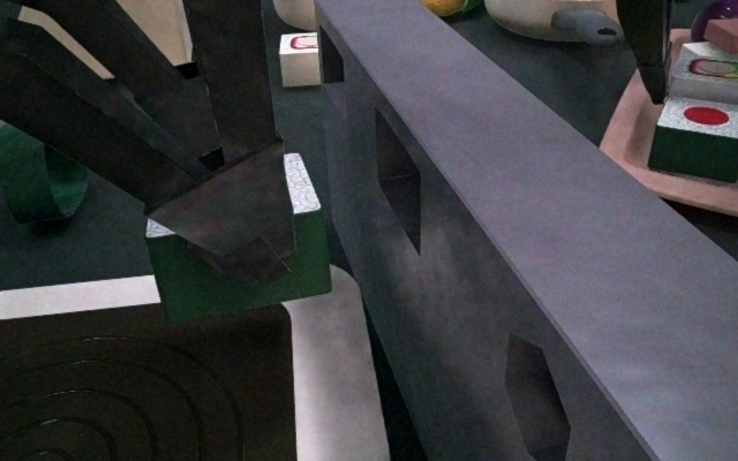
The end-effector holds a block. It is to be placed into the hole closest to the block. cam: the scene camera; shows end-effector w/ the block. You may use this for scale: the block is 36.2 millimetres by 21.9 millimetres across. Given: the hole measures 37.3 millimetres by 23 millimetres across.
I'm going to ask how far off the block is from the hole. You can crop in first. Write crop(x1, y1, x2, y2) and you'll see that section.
crop(150, 90, 510, 450)
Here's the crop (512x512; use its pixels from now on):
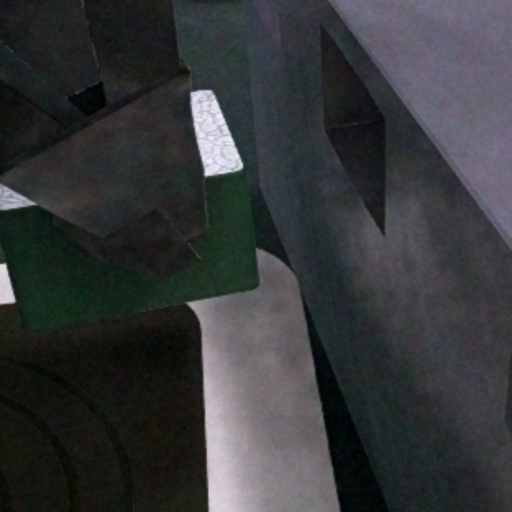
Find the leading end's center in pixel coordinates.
(236, 182)
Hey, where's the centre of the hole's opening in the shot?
(350, 124)
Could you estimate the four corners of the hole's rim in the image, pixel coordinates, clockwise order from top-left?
(319, 19), (385, 115), (384, 241), (324, 131)
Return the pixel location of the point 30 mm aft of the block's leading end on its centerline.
(55, 212)
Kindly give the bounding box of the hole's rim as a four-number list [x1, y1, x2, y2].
[319, 19, 385, 241]
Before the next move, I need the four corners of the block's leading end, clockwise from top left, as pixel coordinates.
(214, 87), (248, 170), (262, 289), (227, 191)
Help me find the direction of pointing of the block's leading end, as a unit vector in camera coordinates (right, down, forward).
[0.97, -0.17, 0.17]
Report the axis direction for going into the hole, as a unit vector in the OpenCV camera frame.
[0.97, -0.17, 0.19]
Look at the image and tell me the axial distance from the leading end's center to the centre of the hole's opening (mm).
20.5 mm
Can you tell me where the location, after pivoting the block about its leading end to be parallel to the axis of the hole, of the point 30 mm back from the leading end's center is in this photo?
(54, 213)
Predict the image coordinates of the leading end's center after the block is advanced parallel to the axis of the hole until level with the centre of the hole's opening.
(353, 162)
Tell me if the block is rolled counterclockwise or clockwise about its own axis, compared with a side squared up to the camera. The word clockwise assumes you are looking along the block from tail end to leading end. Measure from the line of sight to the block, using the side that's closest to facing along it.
Clockwise
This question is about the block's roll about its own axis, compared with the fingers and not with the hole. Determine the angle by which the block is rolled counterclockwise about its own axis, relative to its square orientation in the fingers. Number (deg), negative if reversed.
+5
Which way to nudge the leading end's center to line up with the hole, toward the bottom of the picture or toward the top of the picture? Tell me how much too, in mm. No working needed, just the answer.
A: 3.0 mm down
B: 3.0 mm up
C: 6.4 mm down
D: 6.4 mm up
D
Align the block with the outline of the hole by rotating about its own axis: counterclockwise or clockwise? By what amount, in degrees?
Clockwise, 6°
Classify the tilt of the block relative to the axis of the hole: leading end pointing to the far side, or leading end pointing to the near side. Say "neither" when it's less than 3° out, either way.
neither
